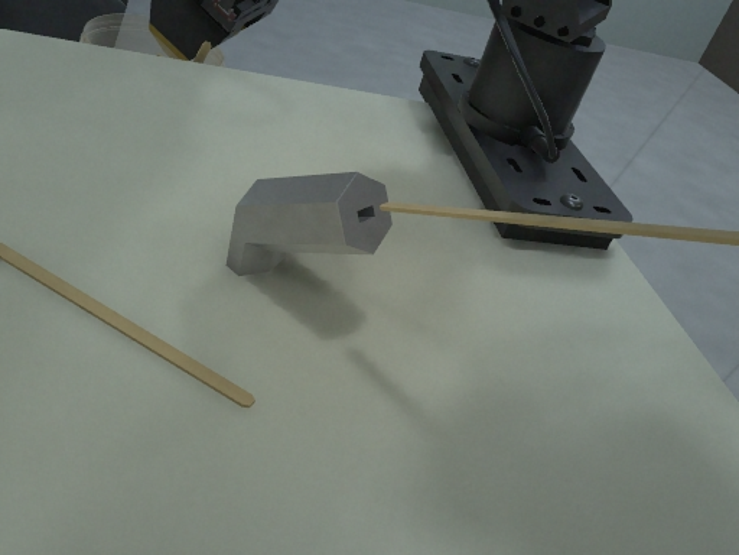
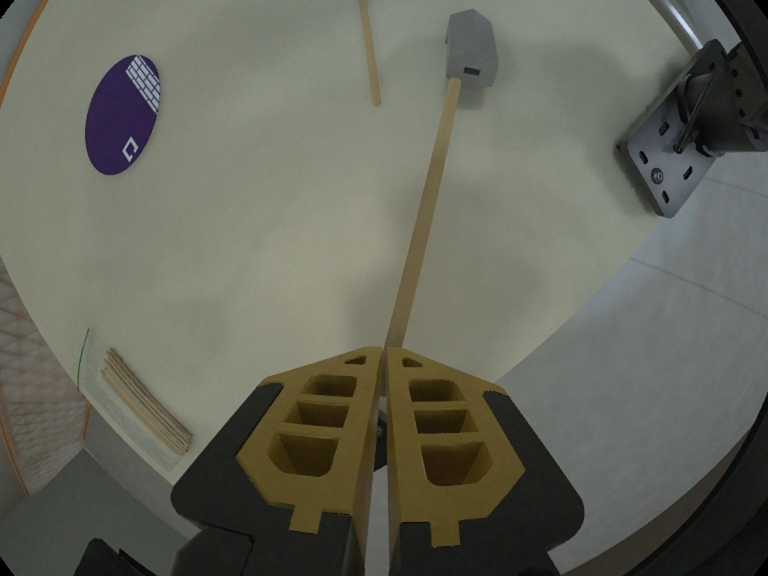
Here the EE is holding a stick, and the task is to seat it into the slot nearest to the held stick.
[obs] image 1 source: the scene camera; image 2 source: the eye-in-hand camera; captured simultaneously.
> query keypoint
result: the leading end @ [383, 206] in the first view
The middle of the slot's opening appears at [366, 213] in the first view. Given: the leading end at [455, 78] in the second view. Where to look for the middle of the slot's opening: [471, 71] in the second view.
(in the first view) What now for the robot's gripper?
Tilt the stick's tail end 4.9 deg up in the image and 5.0 deg away from the camera, pivoting on its leading end. Move the stick 2 mm down in the image and 10 mm away from the camera. Then guide it straight in.
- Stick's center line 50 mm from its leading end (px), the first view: [514, 218]
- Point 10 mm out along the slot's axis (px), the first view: [388, 213]
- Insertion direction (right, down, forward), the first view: [-0.74, -0.05, 0.67]
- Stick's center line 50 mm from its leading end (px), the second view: [438, 156]
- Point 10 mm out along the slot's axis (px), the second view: [472, 82]
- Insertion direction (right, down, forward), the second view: [0.15, -0.95, 0.27]
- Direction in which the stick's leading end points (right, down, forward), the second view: [0.25, -0.95, 0.21]
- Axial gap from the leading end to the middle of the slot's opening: 16 mm
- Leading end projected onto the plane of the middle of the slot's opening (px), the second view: [456, 61]
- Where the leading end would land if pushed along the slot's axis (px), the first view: [346, 207]
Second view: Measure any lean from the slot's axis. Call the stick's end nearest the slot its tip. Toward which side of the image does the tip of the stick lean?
Right
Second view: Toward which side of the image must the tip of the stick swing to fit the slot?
Left
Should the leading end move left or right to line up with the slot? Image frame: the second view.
Right
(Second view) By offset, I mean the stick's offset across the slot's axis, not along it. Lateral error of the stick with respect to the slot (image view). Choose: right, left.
Left
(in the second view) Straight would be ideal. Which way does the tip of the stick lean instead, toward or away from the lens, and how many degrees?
Toward the lens, 2.4°
